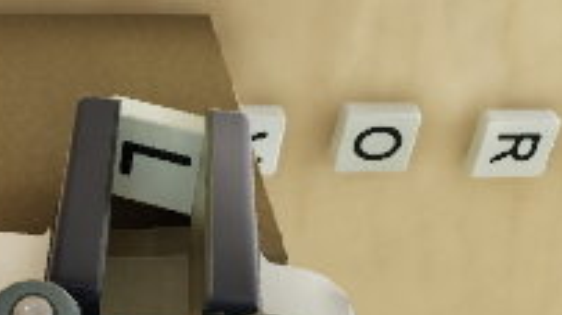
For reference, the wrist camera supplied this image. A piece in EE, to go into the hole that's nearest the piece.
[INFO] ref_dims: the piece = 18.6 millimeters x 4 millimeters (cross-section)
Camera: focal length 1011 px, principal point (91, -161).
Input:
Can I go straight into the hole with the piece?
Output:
No. Turn the piece 20° anticlockwise, as seen from its rear end. Then push it straight in.
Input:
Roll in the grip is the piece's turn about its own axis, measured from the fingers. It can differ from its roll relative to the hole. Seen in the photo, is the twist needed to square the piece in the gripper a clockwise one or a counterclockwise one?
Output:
It's a counterclockwise twist.
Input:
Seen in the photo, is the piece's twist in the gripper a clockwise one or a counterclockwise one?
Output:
It's a clockwise twist.
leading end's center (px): (151, 196)
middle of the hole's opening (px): (139, 206)
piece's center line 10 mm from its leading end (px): (157, 153)
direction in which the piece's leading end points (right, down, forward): [-0.07, 0.87, 0.48]
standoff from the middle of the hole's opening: 2.7 mm
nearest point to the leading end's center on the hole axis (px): (140, 195)
